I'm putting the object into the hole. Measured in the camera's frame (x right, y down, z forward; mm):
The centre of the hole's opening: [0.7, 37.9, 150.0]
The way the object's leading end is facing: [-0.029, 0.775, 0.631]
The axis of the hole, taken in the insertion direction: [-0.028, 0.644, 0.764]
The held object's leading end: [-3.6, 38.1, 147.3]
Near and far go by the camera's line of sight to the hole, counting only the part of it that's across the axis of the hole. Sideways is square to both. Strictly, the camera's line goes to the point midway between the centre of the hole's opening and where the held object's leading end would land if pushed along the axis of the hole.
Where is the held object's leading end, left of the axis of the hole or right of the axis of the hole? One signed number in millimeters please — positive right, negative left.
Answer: -4.2

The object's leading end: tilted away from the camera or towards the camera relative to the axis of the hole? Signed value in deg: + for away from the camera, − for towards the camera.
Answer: -11

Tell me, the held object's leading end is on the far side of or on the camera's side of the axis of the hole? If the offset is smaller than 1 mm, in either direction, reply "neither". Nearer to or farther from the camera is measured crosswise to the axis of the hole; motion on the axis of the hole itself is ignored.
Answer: Camera's side
